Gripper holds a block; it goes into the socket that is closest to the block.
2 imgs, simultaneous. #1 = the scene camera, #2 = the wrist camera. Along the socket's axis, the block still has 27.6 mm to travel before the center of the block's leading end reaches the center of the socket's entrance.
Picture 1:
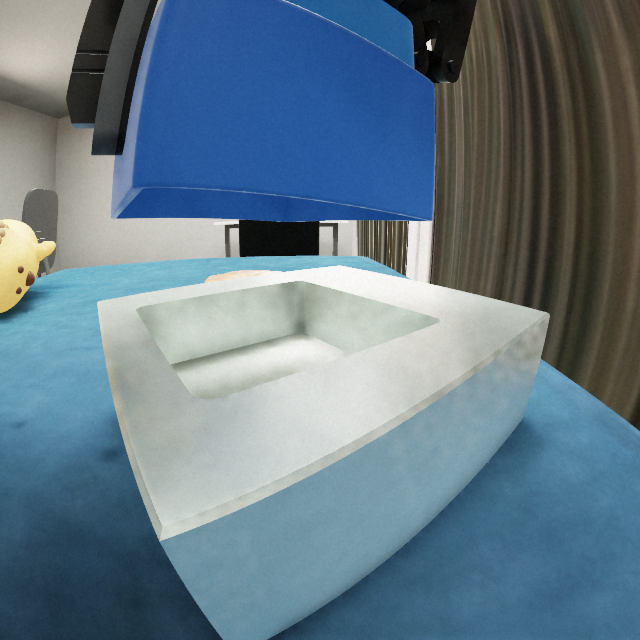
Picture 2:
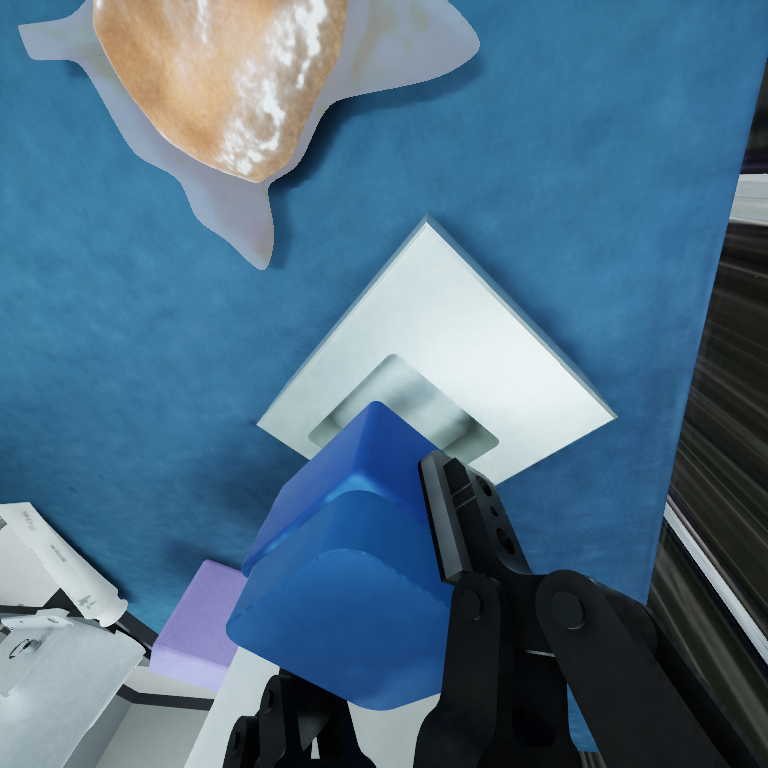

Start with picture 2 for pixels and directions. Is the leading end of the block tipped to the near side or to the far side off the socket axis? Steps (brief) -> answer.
If it were straight, the block would be seen about 51° from end-on
It's seen about 46° from end-on
Its rear end leans 51 - 46 = 5° to the near side, so its leading end points to the far side
Answer: Far side
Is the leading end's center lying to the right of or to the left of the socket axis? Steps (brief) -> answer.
Leading end at (384,492), socket at (399,439)
Gap along the axis ≈ 27.6 mm
Pushed straight in, it lands at (391,447)
Its miss has a component of 6.8 px left
Scale that way ≈ 2.07 px/mm
Offset = 6.8 / 2.07 = 3.3 mm
Answer: Left
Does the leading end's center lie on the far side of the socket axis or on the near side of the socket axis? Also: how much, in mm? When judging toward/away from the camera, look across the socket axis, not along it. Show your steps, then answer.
Picture 2: leading end at (384,492), socket at (399,439)
Picture 1: leading end at (250,211), socket at (273,313)
Let g be the gap along the axis, d the offset away from picture 2's camera, and s the offset to the right in picture 2
s ≈ -3.3 mm
In picture 2 it looks 22.5 mm out along the axis: 0.67 g + 0.74 d + 0.01 s = 22.5
In picture 1 it looks 25.4 mm out along the axis: 0.96 g - 0.26 d - 0.12 s = 25.4
Solving: g = 27.5 mm, d = 5.5 mm
Answer: Far side, 5.5 mm
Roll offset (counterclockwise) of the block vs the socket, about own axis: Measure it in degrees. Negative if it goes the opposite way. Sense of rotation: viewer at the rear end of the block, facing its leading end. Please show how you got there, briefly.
Across its leading end, its midline runs from (322,448) to (439,533)
Matched to the socket, that would run from (322,448) to (439,532)
So it's rolled about 0°
Answer: 0
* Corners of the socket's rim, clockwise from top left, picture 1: (134,307), (301,280), (445,320), (198,404)
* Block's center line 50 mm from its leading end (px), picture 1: (264,40)
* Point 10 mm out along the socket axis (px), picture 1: (272,277)
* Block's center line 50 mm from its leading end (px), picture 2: (366,628)
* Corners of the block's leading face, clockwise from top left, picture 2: (278,489), (375,396), (498,496), (390,563)
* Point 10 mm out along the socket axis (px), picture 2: (397,454)
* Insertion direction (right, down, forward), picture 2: [0.13, -0.53, 0.84]
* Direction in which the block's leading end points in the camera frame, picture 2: [0.10, -0.46, 0.88]
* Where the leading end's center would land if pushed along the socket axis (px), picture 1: (253,317)
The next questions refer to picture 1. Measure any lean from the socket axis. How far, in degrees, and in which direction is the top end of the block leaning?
3° to the right
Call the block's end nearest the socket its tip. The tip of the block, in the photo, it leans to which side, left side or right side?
left
